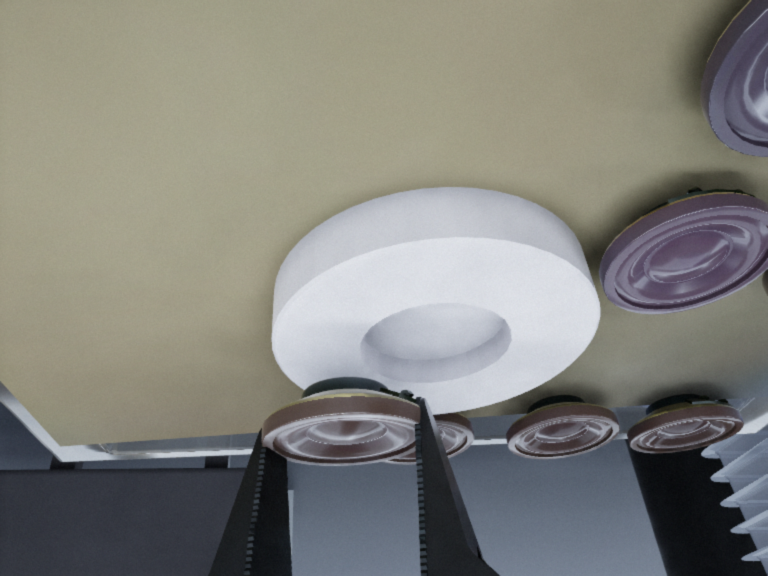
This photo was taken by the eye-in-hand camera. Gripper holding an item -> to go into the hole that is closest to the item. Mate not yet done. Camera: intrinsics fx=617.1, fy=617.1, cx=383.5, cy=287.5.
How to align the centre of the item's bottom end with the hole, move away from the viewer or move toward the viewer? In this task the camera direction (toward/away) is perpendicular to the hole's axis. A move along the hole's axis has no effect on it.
Away
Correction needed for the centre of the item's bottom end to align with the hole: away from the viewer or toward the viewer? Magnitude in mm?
Away, 1.6 mm
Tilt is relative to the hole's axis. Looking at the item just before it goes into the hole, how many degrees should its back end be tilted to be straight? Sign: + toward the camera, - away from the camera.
+5°
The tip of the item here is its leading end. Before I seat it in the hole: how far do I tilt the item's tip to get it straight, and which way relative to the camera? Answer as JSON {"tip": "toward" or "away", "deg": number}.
{"tip": "away", "deg": 5}
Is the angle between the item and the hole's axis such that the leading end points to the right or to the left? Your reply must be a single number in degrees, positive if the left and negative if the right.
0
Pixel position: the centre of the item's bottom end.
(345, 392)
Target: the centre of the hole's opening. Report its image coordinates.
(435, 346)
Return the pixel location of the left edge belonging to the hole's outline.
(359, 352)
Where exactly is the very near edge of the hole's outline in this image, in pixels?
(437, 302)
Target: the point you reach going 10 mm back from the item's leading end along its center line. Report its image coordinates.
(347, 440)
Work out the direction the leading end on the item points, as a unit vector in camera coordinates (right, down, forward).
[-0.06, -0.85, 0.52]
